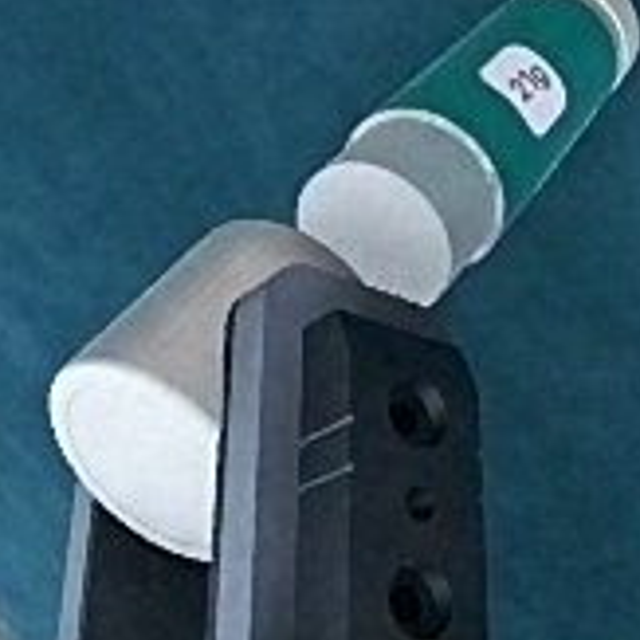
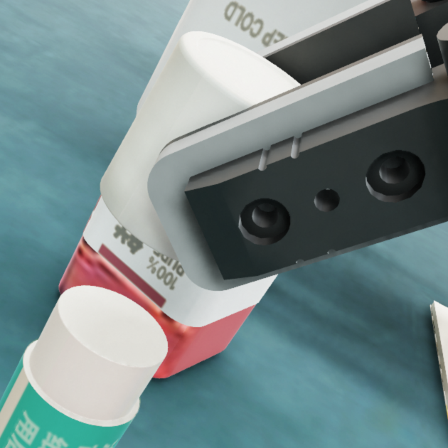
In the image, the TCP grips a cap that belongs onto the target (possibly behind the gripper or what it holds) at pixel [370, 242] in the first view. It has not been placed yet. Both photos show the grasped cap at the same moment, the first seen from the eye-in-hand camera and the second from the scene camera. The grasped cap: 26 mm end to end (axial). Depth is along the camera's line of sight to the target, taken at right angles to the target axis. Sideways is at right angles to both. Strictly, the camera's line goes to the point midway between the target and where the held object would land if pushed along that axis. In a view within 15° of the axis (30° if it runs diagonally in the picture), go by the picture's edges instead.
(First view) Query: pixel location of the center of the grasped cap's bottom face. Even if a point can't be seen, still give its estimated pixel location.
[287, 317]

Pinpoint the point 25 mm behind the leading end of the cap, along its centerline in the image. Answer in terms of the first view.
[154, 463]

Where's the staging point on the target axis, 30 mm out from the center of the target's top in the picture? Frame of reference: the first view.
[235, 374]

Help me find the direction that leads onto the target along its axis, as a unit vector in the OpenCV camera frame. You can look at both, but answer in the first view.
[0.53, -0.38, 0.76]

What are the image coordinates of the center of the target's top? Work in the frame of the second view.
[114, 323]

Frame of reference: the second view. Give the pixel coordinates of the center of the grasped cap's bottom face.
[166, 217]

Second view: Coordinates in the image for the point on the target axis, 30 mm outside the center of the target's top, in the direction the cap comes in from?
[194, 182]

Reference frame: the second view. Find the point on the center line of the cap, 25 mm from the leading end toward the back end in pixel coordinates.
[253, 82]

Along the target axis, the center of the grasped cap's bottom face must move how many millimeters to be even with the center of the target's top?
21 mm

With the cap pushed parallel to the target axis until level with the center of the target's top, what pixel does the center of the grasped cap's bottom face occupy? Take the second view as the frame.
[112, 314]

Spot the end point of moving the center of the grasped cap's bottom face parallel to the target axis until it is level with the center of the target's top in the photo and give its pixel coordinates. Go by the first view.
[379, 226]

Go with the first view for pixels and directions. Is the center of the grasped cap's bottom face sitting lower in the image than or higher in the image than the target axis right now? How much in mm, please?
higher, 1 mm

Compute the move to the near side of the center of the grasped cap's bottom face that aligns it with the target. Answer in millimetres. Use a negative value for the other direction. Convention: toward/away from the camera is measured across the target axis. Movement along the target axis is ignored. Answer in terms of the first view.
-3

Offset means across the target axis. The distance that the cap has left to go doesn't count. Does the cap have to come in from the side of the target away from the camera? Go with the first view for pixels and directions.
No

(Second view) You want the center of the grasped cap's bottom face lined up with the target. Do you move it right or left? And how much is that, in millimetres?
right, 1 mm

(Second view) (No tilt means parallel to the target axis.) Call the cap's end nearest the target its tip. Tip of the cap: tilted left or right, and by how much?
Left by 3°

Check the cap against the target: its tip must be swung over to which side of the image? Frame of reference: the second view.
Right
